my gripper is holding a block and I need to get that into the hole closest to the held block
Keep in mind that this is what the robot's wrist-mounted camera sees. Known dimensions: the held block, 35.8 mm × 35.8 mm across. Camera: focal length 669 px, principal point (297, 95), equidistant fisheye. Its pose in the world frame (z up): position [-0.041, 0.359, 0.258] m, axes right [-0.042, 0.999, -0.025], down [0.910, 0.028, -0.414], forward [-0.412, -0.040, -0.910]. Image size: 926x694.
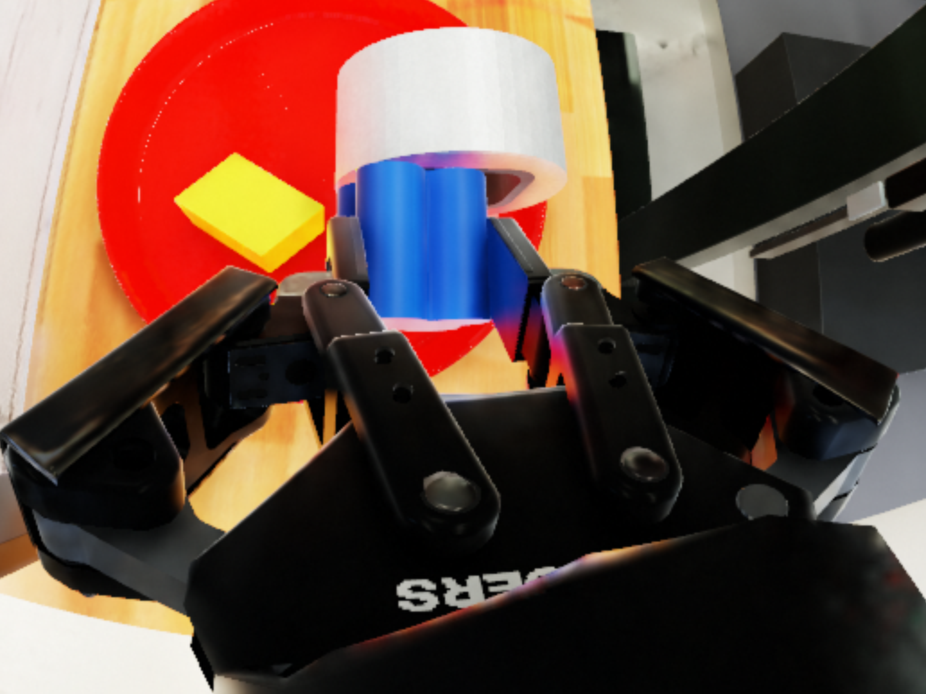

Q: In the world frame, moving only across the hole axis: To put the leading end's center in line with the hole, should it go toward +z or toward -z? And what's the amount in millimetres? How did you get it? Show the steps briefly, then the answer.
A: Move to the right ≈ 12.3 mm, along [0.00, 0.99, 0.17]
Move away from the viewer ≈ 25.4 mm, along [0.00, 0.17, -0.99]
z: 12.3 × 0.17 + 25.4 × -0.99 = -23.1 mm
Answer: 23.1 mm -z

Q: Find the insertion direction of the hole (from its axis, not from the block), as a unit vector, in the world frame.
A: [-1.00, 0.00, 0.00]

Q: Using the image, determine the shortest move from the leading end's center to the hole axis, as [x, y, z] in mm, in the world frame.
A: [0.0, 16.5, -23.0]

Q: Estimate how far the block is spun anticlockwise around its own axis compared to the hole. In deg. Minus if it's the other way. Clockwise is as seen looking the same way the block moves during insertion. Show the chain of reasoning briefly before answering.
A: Across its leading end, its midline runs from (347, 178) to (467, 189)
Matched to the hole, that would run from (344, 182) to (472, 185)
So it's rolled about 13° clockwise
Answer: -13

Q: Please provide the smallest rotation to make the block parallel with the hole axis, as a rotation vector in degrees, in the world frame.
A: [0, 0, 0]

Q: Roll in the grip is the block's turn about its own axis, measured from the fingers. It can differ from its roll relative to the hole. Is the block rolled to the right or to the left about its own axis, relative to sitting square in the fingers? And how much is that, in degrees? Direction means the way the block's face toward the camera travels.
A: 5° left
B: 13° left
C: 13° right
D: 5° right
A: C

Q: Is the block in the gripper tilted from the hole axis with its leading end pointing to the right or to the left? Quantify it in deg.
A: 0°

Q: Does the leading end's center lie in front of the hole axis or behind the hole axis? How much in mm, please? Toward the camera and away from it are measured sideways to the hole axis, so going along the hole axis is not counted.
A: 25.4 mm in front

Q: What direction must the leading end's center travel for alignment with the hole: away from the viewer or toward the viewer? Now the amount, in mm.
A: 25.4 mm away

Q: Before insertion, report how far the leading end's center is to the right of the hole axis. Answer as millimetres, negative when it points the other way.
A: -12.3

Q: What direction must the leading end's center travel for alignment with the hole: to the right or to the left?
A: Right

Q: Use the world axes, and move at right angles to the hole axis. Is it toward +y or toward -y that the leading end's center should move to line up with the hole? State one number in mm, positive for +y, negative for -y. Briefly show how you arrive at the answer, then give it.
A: Move to the right ≈ 12.3 mm, along [0.00, 0.99, 0.17]
Move away from the viewer ≈ 25.4 mm, along [0.00, 0.17, -0.99]
y: 12.3 × 0.99 + 25.4 × 0.17 = 16.5 mm
Answer: 16.5
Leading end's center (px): (409, 184)
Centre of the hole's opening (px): (451, 191)
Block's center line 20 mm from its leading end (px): (410, 255)
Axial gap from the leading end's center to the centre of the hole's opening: 4.8 mm
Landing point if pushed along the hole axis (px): (409, 167)
